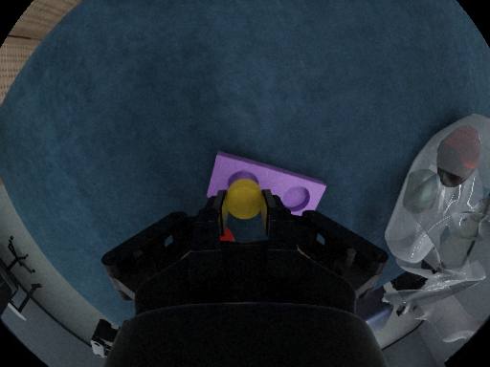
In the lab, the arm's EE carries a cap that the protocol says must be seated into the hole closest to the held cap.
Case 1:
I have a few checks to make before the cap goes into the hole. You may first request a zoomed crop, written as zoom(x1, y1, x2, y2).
zoom(180, 120, 280, 220)
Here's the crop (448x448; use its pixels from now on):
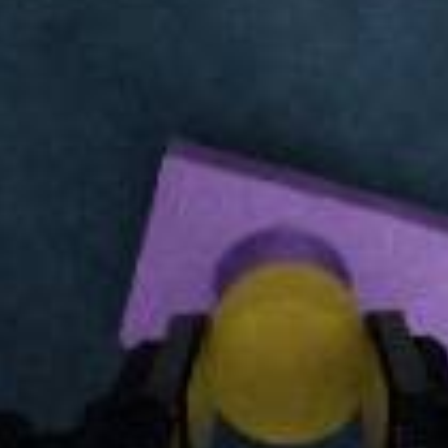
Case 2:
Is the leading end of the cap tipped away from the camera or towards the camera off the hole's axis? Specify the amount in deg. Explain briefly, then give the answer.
If it were straight, the cap would be seen about 26° from end-on
It's seen about 25° from end-on
Its rear end leans 26 - 25 = 1° towards the camera, so its leading end points away from the camera
Answer: away, 1°
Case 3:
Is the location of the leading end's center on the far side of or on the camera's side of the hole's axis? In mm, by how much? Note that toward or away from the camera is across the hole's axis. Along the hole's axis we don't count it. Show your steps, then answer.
Leading end at (288, 333), hole at (280, 293)
Gap along the axis ≈ 29.7 mm
Pushed straight in, it lands at (281, 274)
Its miss has a component of 18.9 px towards the camera
Scale that way ≈ 4.08 px/mm
Offset = 18.9 / 4.08 = 4.6 mm
Answer: camera's side, 4.6 mm
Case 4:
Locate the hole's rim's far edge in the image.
(288, 356)
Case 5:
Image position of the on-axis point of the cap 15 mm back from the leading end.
(287, 368)
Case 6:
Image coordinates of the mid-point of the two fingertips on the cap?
(287, 375)
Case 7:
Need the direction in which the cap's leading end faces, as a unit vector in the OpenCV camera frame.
[0.01, -0.37, 0.93]
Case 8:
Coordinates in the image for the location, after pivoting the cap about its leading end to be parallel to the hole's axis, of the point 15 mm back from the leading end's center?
(293, 370)
